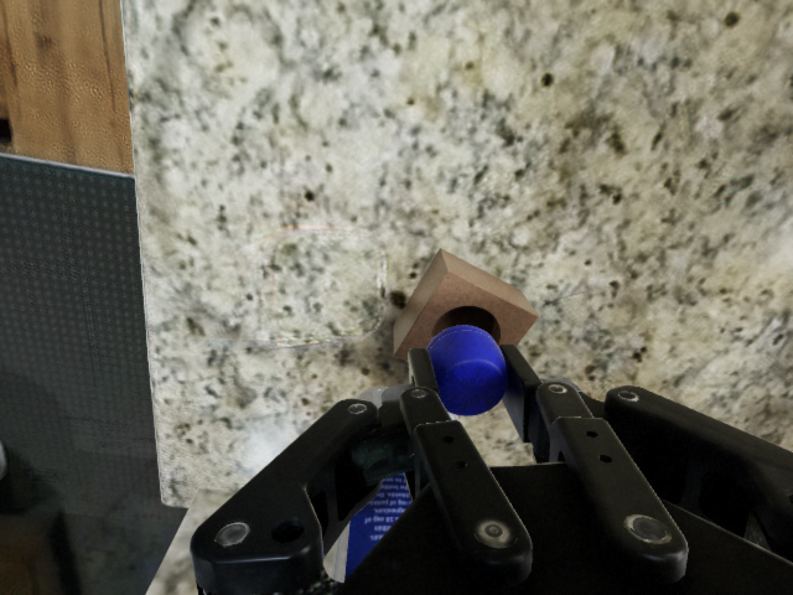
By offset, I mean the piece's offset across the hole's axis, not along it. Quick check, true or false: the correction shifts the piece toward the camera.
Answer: False
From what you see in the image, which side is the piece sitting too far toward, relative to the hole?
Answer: The left
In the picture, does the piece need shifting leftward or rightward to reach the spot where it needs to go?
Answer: It needs shifting rightward.
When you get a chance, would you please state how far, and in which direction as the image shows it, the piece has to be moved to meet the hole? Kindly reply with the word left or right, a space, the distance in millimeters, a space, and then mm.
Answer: right 4.6 mm
